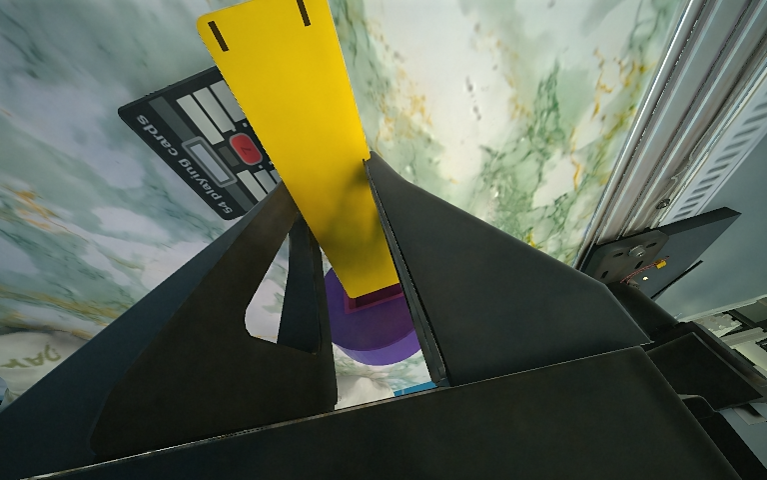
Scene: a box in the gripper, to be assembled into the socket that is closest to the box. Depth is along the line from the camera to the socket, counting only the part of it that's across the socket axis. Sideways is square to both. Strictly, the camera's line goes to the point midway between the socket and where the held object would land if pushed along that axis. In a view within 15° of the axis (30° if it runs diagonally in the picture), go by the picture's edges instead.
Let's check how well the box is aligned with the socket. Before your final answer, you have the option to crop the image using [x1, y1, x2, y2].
[110, 0, 510, 400]
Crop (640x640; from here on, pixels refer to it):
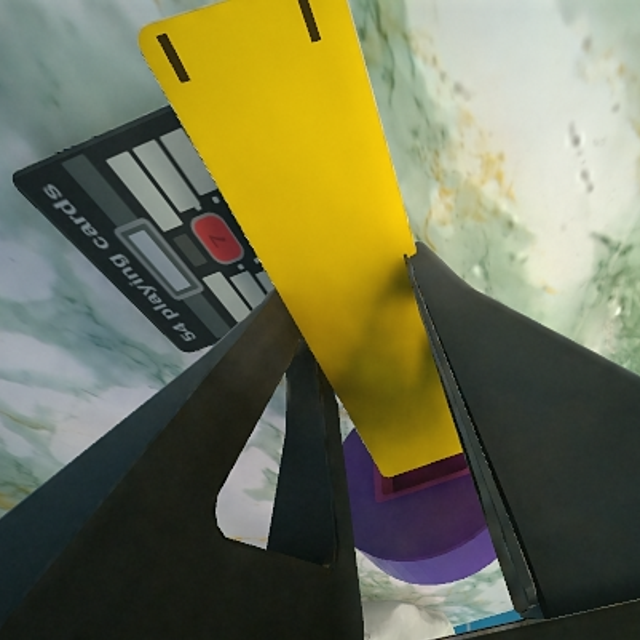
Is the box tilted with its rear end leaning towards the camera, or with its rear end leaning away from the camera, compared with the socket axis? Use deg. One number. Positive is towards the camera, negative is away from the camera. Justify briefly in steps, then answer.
Leading end at (421, 440)
50 mm back along its center line: (369, 313)
If it were straight, that would be at (355, 320)
The difference has a component of 0.9 px away from the camera
At about 1.92 px/mm, that's 0.9 / 1.92 = 0.5 mm
Its rear end leans asin(0.5 / 50) = 1° that way, so its leading end points towards the camera
So: -1
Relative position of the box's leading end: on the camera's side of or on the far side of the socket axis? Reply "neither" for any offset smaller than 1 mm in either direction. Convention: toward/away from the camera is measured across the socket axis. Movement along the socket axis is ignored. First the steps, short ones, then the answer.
Leading end at (421, 440), socket at (420, 454)
Gap along the axis ≈ 13.4 mm
Pushed straight in, it lands at (433, 462)
Its miss has a component of 13.7 px towards the camera
Scale that way ≈ 2.15 px/mm
Offset = 13.7 / 2.15 = 6.4 mm
So: camera's side
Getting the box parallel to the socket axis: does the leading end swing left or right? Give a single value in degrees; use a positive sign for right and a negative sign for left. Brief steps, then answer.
Leading end at (421, 440)
50 mm back along its center line: (369, 313)
If it were straight, that would be at (355, 320)
The difference has a component of 16.2 px right
At about 4.07 px/mm, that's 16.2 / 4.07 = 4.0 mm
Its rear end leans asin(4.0 / 50) = 5° that way, so its leading end points left
So: 5
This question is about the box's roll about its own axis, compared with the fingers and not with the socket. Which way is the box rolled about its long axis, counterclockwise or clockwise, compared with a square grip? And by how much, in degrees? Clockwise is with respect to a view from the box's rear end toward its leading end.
6 deg counterclockwise
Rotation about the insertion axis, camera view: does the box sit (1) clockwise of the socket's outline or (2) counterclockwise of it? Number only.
2
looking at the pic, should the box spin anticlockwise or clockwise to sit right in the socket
clockwise
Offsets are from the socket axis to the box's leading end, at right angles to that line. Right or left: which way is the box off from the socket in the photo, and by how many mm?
Right, 2.6 mm
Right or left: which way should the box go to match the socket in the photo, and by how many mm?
Left, 2.6 mm
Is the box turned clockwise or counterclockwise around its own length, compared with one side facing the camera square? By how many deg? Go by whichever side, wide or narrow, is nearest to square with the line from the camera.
5 deg clockwise
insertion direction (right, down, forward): [0.30, 0.69, 0.66]
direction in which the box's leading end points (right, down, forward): [0.23, 0.73, 0.64]
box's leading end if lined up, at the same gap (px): (407, 432)
